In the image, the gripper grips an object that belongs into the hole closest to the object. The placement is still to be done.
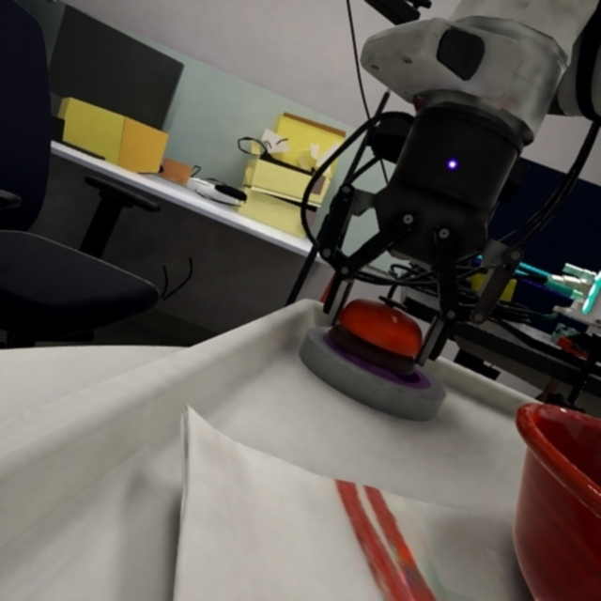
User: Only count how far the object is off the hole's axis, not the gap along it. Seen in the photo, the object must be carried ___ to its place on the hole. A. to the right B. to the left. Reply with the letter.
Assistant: A
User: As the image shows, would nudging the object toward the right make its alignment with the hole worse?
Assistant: No
